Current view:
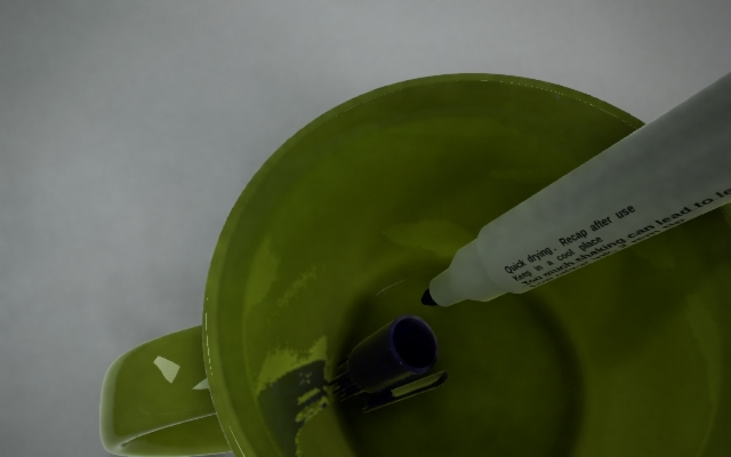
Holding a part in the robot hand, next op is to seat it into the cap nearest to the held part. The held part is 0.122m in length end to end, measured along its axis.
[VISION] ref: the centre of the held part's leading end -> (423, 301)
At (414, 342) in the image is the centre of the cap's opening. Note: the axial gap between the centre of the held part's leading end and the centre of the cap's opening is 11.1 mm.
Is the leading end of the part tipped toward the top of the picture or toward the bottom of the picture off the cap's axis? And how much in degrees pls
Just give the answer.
Up, 4 degrees
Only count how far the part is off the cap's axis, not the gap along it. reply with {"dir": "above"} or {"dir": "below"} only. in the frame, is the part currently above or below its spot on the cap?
{"dir": "above"}
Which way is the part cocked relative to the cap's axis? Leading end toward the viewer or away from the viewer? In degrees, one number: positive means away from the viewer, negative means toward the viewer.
2
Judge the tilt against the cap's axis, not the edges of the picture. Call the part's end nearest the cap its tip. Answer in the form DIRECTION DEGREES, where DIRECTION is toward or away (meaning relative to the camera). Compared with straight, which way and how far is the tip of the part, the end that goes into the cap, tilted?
away 2
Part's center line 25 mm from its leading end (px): (494, 263)
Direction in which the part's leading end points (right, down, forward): [-0.49, 0.43, 0.76]
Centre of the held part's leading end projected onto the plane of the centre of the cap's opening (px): (398, 317)
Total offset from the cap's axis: 7 mm
